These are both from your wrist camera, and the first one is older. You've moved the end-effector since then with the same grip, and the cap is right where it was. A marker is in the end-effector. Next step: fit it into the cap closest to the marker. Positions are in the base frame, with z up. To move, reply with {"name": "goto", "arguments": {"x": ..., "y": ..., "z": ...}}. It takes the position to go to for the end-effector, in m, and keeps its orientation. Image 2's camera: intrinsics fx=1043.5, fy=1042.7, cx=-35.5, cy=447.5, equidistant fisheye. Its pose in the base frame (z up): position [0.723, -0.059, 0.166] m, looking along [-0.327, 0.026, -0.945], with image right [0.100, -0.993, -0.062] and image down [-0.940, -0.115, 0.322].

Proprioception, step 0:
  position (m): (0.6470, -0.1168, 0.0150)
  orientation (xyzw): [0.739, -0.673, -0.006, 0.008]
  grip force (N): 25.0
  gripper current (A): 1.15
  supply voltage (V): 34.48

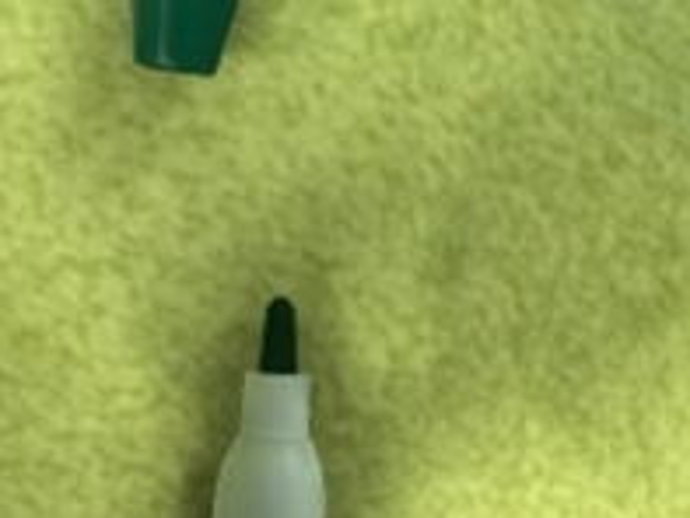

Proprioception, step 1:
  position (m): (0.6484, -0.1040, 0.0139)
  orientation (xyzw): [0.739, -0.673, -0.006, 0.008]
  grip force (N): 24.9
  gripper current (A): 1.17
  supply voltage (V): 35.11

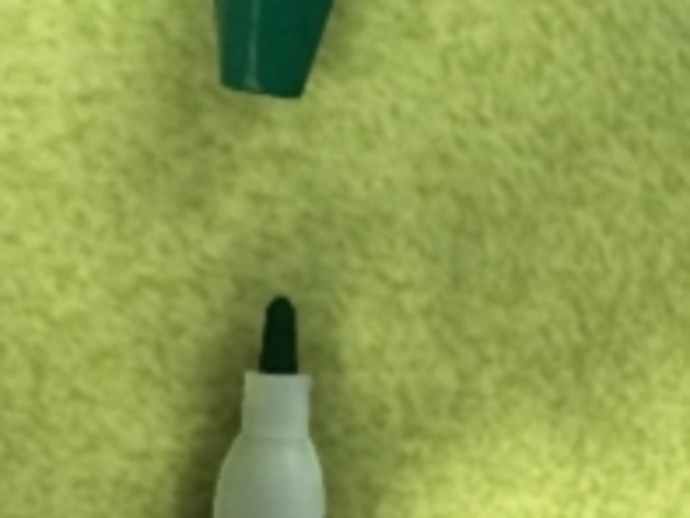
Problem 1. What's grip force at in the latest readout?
24.9 N
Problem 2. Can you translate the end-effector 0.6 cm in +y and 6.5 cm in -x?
{"name": "goto", "arguments": {"x": 0.5834, "y": -0.0980, "z": 0.0139}}
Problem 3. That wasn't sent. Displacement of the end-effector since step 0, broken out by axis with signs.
(0.0014, 0.0128, -0.0011)
